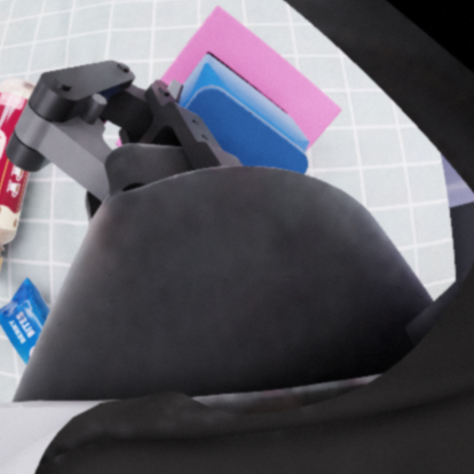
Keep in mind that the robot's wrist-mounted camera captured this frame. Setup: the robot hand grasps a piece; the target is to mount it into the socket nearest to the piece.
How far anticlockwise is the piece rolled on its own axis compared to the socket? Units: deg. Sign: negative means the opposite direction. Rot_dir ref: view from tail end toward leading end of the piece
+1
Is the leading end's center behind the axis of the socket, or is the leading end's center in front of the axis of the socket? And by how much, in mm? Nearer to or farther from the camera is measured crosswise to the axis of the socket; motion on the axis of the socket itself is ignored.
4 mm in front
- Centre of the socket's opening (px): [217, 123]
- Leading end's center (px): [217, 129]
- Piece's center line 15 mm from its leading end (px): [218, 138]
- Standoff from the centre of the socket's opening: 23 mm
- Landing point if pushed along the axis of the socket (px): [215, 117]
